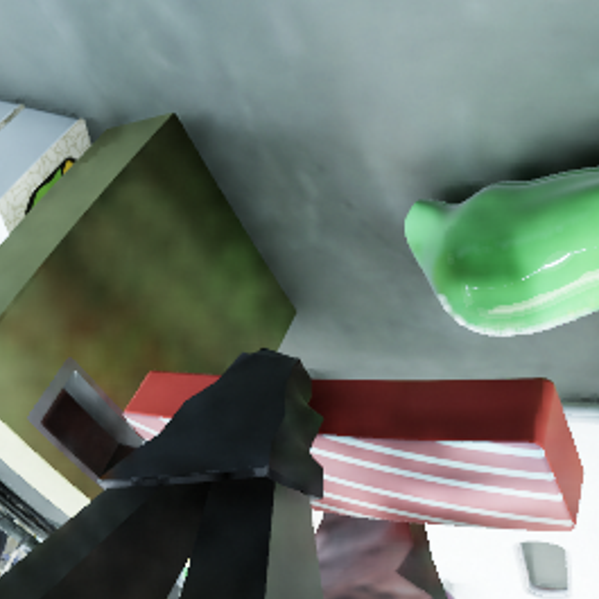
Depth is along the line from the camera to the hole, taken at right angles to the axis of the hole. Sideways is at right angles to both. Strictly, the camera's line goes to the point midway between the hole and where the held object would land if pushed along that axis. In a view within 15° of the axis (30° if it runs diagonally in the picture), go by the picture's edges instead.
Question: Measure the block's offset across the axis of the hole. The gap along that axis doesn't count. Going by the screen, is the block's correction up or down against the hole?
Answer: The correction is down on the screen.
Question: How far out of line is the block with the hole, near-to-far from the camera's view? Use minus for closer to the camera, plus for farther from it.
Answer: +4.2 mm
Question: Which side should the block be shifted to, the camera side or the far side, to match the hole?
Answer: The camera side, 4.2 mm.
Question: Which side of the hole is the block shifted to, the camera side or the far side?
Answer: The far side, 4.2 mm.
